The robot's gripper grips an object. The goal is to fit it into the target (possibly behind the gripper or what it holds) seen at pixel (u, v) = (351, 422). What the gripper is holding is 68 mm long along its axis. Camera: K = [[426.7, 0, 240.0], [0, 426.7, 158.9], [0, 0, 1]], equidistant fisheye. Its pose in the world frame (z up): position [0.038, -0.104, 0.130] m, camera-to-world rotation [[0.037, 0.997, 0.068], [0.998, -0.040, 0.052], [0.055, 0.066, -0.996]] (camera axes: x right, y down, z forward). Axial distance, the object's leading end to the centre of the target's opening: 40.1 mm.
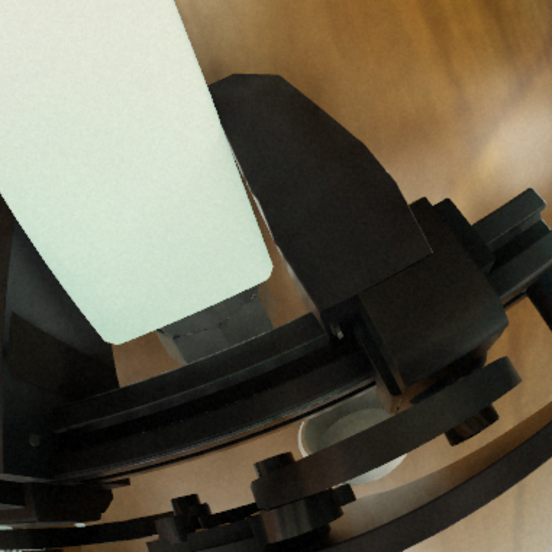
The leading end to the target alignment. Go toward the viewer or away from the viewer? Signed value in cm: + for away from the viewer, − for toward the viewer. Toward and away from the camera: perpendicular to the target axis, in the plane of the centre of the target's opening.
+0.2
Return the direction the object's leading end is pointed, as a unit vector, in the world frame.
[0.92, 0.38, -0.07]
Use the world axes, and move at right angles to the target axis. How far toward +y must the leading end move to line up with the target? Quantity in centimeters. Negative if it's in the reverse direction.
+1.3
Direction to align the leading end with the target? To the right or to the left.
Right
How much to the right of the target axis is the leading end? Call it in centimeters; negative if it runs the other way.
-1.5
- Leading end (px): [223, 330]
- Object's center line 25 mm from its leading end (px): [161, 215]
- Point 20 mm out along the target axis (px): [325, 366]
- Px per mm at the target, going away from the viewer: 2.9
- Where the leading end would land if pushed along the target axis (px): [297, 455]
